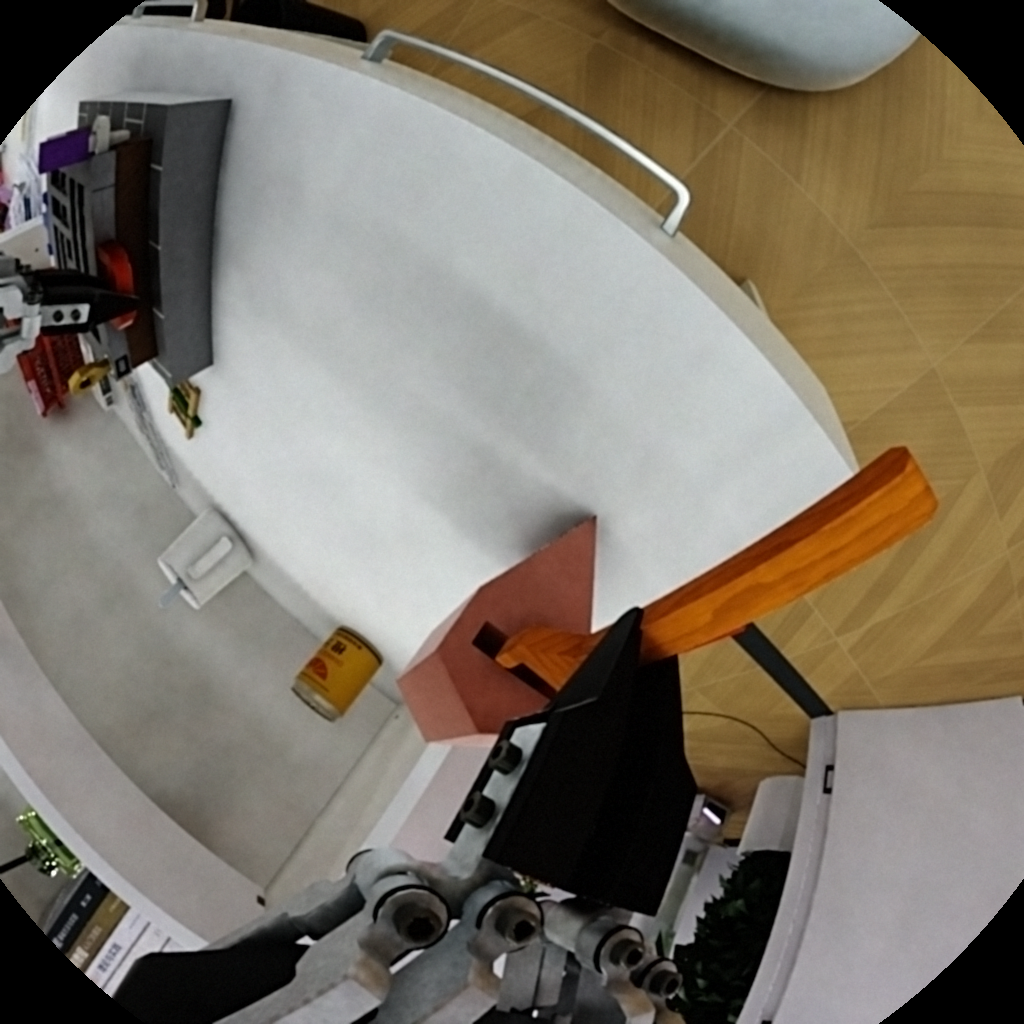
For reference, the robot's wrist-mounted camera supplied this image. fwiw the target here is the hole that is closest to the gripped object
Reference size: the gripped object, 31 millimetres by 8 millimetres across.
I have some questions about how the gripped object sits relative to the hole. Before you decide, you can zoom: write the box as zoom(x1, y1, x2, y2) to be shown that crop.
zoom(250, 340, 810, 900)
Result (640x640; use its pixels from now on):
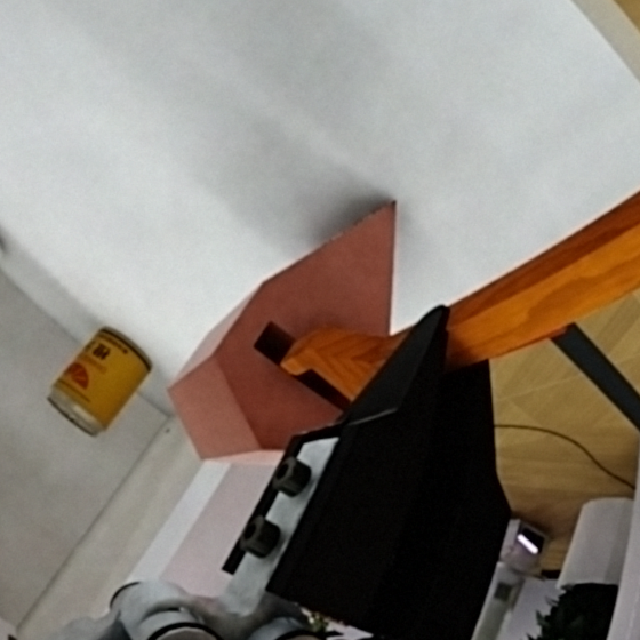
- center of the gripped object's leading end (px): [329, 389]
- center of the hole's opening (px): [307, 367]
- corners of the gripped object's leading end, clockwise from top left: [294, 342], [377, 410], [365, 433], [278, 364]
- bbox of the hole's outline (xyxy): [252, 320, 358, 413]
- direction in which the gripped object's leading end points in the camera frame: [-0.45, 0.50, 0.74]
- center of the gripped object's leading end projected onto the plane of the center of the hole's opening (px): [316, 394]
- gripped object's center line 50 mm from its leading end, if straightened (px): [460, 332]
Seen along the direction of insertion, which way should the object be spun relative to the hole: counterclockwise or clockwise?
It should be spun counterclockwise.
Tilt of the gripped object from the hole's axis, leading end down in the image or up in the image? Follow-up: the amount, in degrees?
0 deg
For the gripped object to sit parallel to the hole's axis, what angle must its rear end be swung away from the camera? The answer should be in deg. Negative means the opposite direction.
1
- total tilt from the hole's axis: 1 deg
